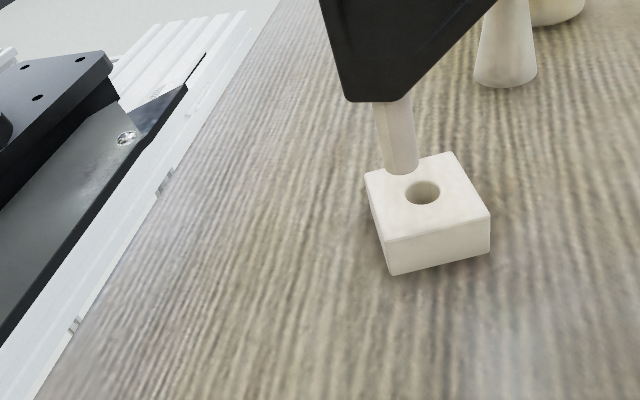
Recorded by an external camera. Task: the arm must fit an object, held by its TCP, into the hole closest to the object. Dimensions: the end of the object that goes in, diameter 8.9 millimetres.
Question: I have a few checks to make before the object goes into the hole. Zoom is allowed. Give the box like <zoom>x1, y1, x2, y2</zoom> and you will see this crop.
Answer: <zoom>300, 100, 510, 310</zoom>
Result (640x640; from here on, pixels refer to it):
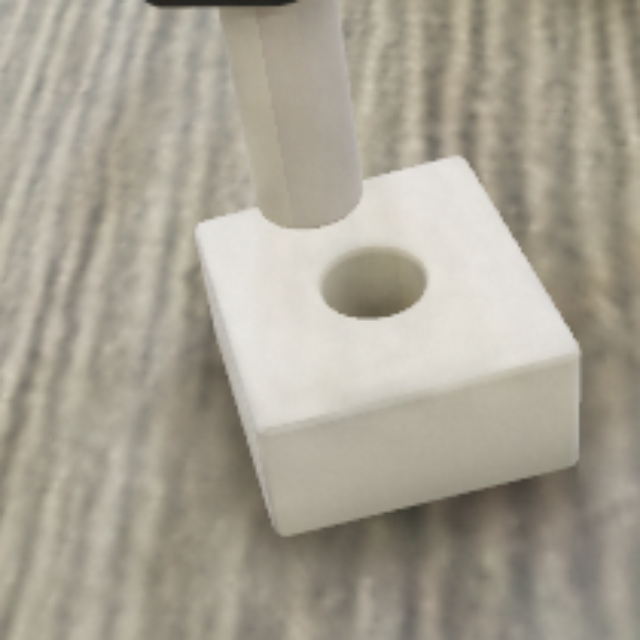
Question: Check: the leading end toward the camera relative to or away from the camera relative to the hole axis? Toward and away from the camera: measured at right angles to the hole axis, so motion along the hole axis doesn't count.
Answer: Toward
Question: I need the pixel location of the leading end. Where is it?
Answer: x=310, y=199
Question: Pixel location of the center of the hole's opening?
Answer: x=372, y=279
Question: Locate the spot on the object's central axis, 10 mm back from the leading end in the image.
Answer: x=294, y=99
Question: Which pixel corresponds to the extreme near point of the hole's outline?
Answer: x=377, y=315
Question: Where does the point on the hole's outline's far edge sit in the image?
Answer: x=367, y=245
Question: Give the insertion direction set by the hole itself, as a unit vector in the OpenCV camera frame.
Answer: [0.22, 0.73, 0.65]
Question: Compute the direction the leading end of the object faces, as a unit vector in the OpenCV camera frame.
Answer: [0.23, 0.74, 0.63]
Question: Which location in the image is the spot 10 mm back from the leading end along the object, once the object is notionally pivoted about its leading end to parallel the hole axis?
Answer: x=296, y=101
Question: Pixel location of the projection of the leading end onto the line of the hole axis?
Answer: x=357, y=138
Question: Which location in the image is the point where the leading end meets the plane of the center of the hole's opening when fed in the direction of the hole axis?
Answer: x=329, y=340
